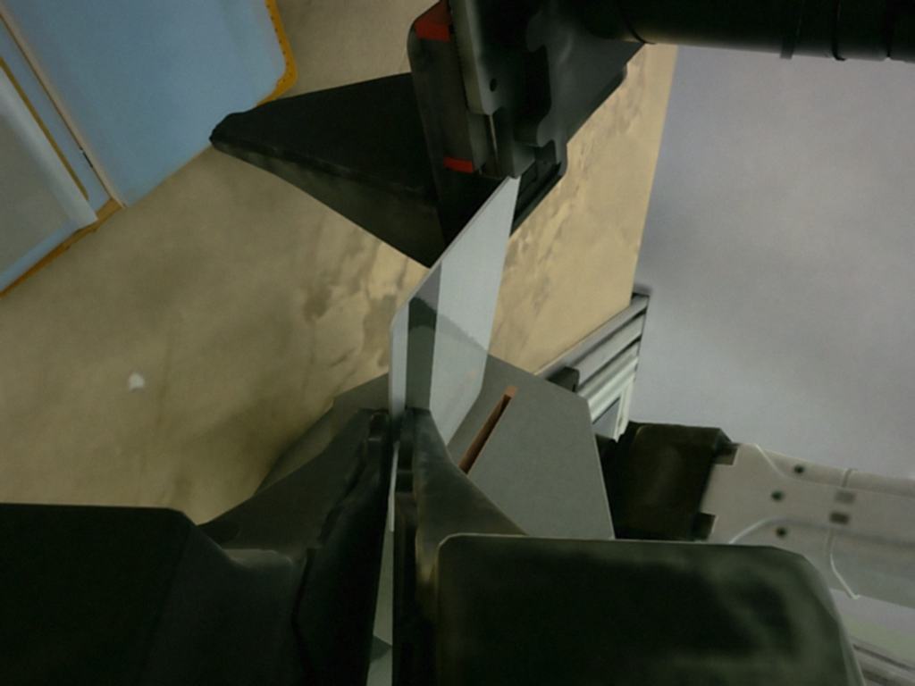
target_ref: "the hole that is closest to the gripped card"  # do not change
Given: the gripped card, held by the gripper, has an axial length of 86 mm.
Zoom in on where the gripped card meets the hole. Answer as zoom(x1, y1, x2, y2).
zoom(180, 190, 670, 680)
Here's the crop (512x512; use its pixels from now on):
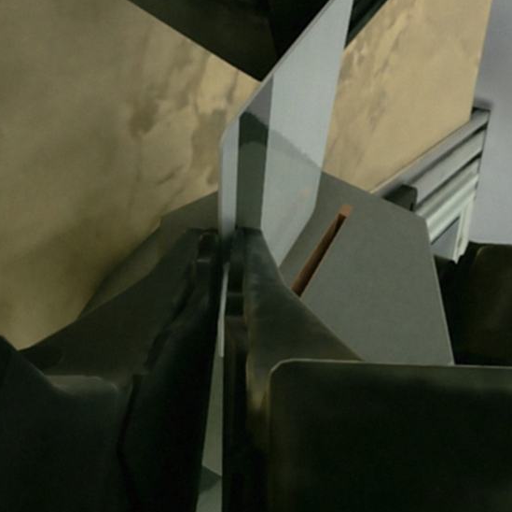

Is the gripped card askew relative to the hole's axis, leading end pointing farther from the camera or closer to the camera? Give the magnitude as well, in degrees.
closer, 1°

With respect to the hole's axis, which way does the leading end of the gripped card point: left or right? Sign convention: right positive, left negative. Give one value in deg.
1

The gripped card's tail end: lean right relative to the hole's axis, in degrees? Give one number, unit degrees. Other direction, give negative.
-1

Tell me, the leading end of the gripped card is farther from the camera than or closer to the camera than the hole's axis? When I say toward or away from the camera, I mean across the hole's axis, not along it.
closer

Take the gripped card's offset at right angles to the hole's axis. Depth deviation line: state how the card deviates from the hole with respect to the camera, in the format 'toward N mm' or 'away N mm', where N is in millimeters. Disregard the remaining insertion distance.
toward 2.7 mm

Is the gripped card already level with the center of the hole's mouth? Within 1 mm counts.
no
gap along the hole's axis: 5.0 mm
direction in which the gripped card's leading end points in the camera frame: [-0.08, 0.64, 0.77]
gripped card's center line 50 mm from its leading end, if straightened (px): (284, 169)
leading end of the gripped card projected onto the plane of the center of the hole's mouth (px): (268, 288)
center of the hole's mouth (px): (300, 285)
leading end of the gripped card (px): (269, 279)
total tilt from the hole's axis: 1°
